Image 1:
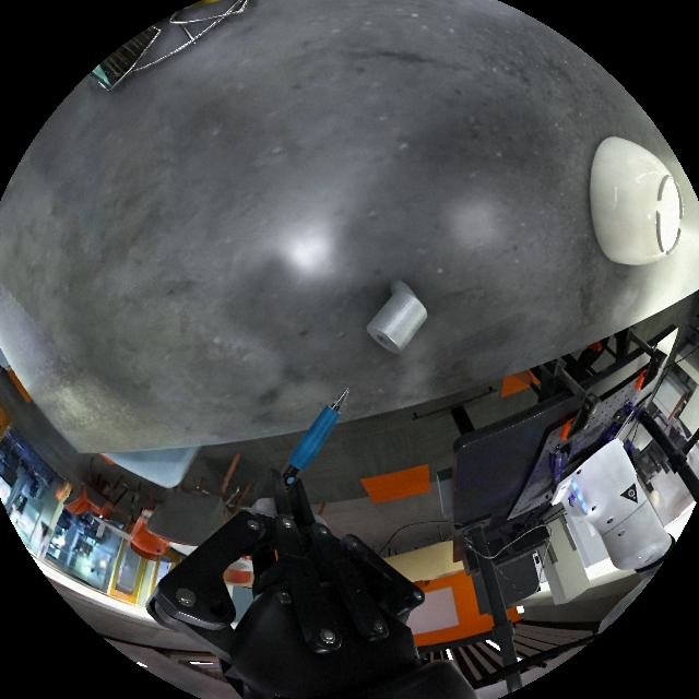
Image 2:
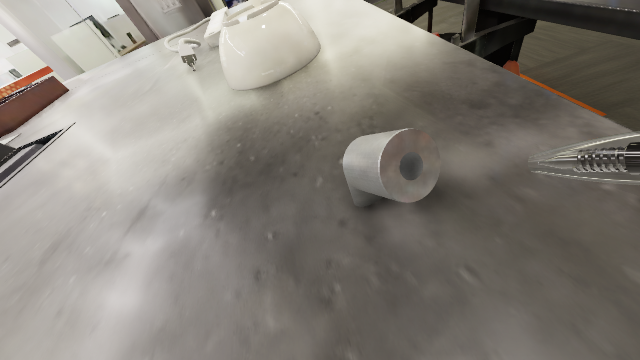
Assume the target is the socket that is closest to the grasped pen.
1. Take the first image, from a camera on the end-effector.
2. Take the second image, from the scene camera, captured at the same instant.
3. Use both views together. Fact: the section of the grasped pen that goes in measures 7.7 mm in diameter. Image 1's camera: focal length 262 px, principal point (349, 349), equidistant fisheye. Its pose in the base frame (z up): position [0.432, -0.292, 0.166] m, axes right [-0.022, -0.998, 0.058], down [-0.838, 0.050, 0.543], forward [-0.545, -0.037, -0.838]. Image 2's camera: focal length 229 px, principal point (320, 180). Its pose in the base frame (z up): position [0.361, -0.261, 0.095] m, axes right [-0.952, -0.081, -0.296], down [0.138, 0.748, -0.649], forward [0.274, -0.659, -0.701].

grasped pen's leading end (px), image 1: (347, 388)
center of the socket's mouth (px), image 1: (383, 340)
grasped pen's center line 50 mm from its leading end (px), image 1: (300, 459)
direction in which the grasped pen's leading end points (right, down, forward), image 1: [0.55, -0.83, 0.15]
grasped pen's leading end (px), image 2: (533, 163)
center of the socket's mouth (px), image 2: (411, 166)
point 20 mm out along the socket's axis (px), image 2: (465, 169)
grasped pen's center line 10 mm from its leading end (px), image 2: (614, 159)
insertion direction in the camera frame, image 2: [-0.31, -0.10, 0.95]
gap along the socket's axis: 35.1 mm
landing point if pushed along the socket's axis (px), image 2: (409, 159)
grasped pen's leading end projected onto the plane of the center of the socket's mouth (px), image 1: (385, 341)

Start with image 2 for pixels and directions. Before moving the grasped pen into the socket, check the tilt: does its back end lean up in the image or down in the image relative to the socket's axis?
up

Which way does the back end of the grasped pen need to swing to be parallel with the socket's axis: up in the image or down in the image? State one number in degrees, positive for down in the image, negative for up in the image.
5

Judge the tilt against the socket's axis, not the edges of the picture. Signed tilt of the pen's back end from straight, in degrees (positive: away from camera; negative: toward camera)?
+3°

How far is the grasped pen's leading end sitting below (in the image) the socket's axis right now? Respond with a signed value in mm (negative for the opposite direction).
-2.1

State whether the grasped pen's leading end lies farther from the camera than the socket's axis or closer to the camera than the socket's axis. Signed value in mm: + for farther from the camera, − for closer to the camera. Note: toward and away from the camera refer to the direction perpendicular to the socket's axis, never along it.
-1.2

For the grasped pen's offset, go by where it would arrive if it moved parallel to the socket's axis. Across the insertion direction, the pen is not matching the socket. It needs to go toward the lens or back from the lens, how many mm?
Back from the lens, 1.2 mm.

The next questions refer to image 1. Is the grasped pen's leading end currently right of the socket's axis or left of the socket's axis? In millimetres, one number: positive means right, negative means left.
1.5

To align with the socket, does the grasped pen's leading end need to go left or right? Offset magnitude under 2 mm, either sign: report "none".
none

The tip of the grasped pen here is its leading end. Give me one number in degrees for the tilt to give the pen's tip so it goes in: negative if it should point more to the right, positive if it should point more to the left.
-6°
